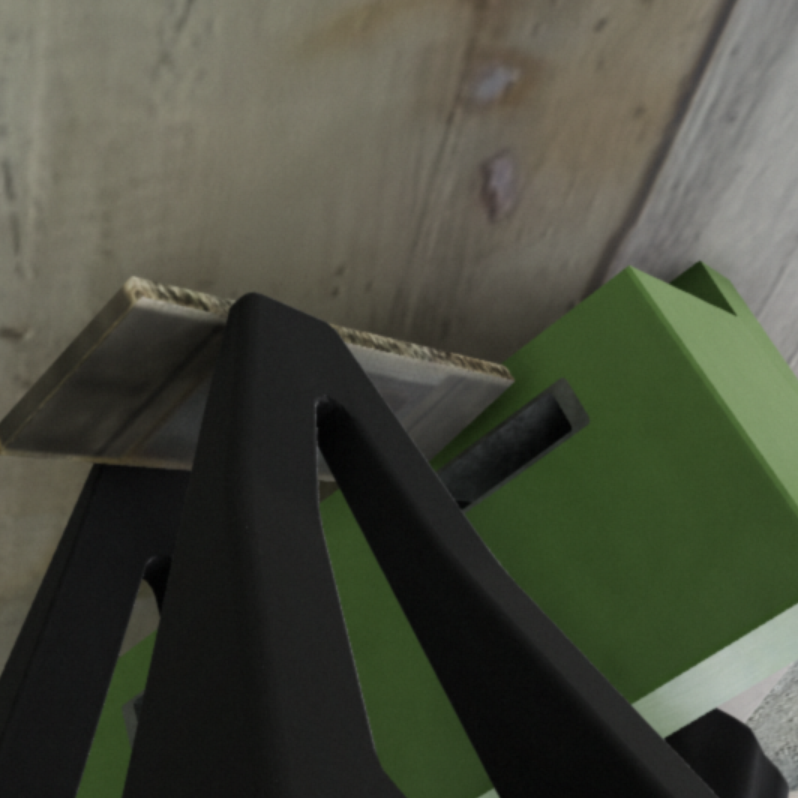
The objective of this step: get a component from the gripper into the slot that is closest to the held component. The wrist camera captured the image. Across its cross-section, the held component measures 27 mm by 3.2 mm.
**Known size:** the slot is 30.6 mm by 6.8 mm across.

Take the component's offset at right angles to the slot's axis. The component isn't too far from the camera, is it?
Yes, it is.

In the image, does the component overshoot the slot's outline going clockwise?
No.

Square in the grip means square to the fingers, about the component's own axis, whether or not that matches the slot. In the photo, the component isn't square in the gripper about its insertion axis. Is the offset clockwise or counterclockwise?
Counterclockwise

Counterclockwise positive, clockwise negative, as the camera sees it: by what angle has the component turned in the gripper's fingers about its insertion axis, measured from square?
9°

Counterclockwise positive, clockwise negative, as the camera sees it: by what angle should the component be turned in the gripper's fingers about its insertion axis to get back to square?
-9°

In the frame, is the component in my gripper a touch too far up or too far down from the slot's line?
up

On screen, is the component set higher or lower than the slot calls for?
higher

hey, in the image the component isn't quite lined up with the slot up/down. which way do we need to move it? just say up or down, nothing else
down
